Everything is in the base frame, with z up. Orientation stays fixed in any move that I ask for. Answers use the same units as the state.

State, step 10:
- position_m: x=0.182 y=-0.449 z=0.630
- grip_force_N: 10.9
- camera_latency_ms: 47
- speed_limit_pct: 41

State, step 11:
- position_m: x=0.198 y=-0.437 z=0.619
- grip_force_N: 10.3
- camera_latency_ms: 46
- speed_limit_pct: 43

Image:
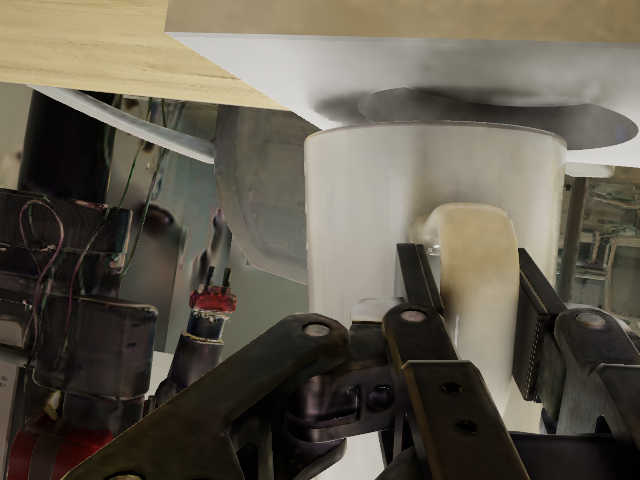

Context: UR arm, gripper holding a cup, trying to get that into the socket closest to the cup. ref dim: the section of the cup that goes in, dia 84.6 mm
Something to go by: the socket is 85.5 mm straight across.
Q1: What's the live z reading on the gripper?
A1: 0.619 m
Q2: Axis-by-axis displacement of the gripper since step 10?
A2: x=0.016 y=0.012 z=-0.011
